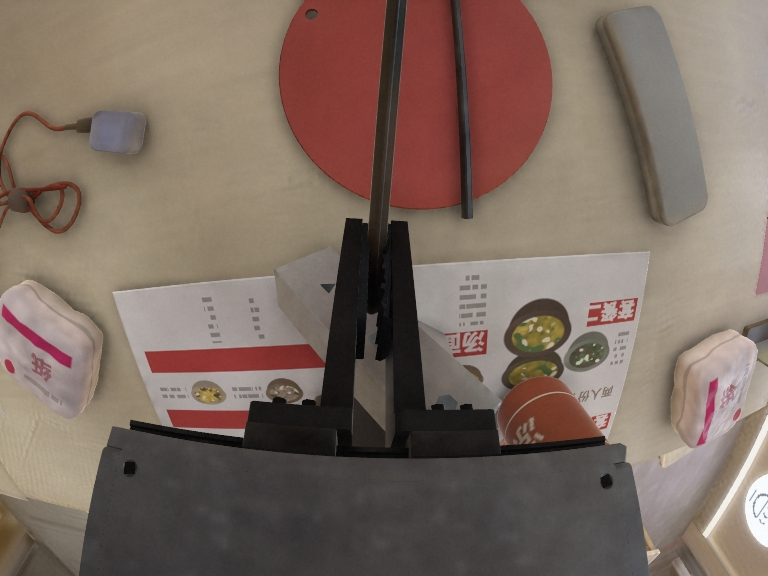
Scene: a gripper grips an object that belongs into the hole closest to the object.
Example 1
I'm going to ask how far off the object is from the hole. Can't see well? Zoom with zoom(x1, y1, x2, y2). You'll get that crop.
zoom(290, 230, 430, 370)
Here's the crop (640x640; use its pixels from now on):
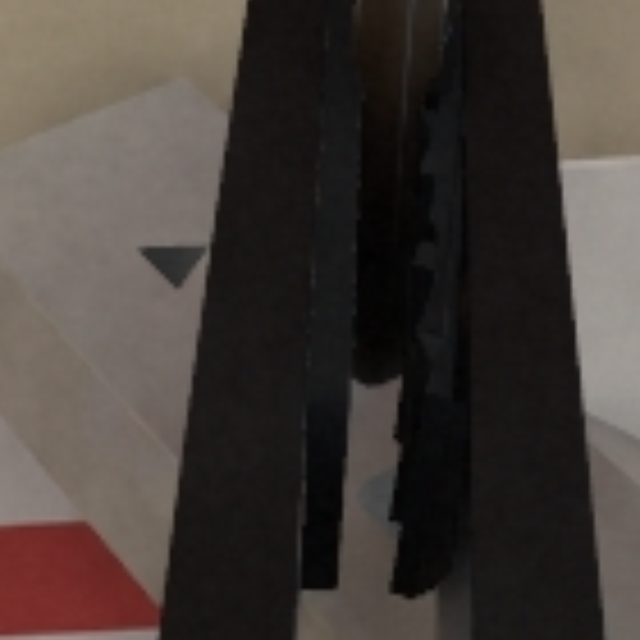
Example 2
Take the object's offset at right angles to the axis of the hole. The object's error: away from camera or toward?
Toward the camera.
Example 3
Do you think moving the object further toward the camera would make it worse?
Yes
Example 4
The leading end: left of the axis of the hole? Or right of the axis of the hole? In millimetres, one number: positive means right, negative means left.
-5.4
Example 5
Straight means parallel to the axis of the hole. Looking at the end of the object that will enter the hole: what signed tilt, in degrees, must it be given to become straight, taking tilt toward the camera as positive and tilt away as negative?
-7°
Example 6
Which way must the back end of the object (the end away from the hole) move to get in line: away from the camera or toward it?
Toward it
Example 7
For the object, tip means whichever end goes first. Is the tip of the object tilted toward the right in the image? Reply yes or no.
yes
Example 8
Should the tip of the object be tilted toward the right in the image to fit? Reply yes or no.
no
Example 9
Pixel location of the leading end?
(373, 361)
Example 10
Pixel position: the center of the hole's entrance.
(415, 501)
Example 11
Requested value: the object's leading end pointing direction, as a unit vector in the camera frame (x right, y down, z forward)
[-0.08, 0.82, 0.56]
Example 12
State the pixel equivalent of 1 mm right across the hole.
10.0
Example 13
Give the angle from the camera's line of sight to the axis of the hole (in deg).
41 deg
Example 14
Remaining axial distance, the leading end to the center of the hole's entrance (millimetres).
22.5 mm
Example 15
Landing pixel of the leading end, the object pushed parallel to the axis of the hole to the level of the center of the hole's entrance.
(357, 521)
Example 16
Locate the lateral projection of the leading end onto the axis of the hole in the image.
(437, 341)
